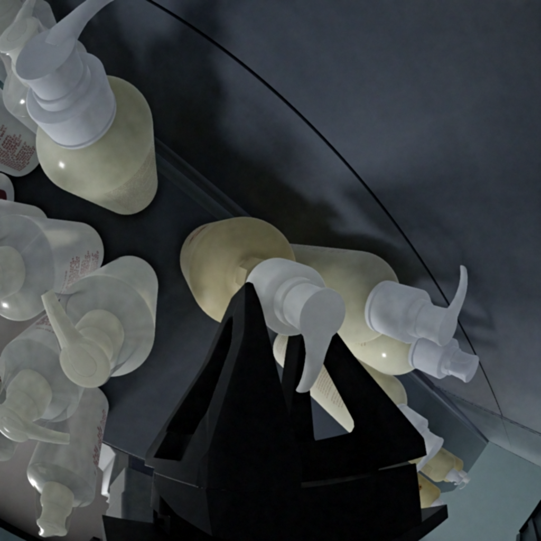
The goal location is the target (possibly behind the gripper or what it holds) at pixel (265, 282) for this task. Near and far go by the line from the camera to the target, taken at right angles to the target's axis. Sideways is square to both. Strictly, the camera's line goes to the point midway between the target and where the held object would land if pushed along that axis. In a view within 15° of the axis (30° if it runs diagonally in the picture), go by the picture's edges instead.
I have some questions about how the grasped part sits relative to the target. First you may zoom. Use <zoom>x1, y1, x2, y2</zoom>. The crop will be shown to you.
<zoom>200, 190, 350, 340</zoom>
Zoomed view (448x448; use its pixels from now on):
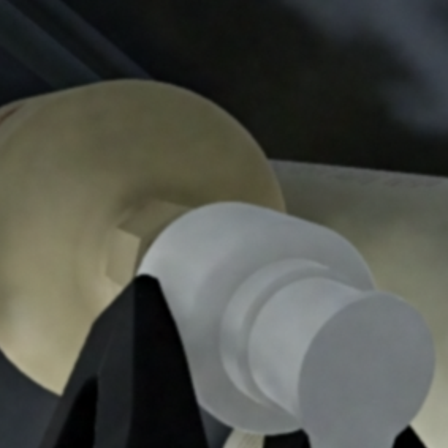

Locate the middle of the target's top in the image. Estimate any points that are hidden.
(195, 276)

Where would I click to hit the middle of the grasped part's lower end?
(226, 299)

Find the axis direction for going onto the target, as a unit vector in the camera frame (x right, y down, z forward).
[-0.38, -0.13, 0.92]

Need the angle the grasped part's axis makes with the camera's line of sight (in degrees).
26°

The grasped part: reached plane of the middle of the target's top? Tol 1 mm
No

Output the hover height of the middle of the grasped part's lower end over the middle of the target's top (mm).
19 mm

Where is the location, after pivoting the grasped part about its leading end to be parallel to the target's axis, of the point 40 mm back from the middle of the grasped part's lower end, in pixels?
(374, 371)

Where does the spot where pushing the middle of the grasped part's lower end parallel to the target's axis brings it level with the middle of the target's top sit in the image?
(182, 277)

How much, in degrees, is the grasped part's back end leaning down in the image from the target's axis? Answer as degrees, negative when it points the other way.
1

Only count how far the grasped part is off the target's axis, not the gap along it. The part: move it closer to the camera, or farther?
Farther

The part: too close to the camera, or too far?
Too close

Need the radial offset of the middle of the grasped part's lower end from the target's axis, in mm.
2 mm
